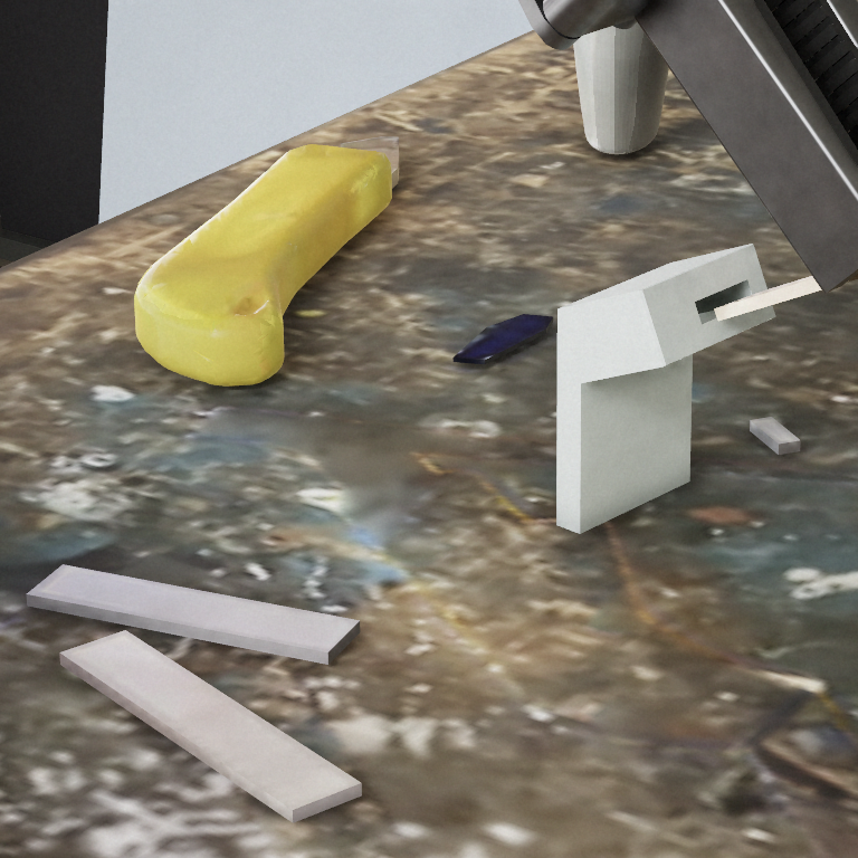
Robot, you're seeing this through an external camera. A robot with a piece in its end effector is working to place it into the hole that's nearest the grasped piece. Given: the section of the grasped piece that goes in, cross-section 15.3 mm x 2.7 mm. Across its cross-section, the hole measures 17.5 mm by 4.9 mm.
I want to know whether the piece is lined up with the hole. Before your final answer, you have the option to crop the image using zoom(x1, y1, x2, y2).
zoom(640, 180, 850, 390)
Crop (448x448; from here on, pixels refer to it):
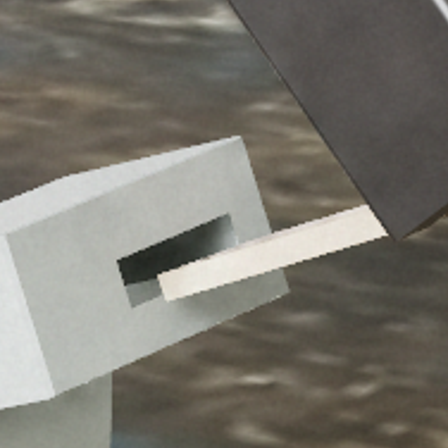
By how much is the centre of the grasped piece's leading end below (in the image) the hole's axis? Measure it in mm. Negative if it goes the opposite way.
1.6
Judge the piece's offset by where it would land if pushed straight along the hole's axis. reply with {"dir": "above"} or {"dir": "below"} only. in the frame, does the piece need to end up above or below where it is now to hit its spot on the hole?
{"dir": "above"}
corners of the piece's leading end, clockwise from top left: (157, 275), (254, 239), (263, 265), (166, 301)
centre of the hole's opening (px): (180, 260)
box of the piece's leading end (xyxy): [157, 239, 263, 301]
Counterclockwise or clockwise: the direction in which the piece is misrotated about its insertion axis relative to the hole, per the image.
clockwise
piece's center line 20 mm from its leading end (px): (359, 224)
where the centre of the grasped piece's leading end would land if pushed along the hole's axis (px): (198, 272)
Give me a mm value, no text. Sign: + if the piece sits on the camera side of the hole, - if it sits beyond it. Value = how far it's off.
-2.1
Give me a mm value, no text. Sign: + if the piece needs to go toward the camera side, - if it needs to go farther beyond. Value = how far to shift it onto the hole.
2.1
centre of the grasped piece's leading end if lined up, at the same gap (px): (193, 257)
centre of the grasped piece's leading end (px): (210, 270)
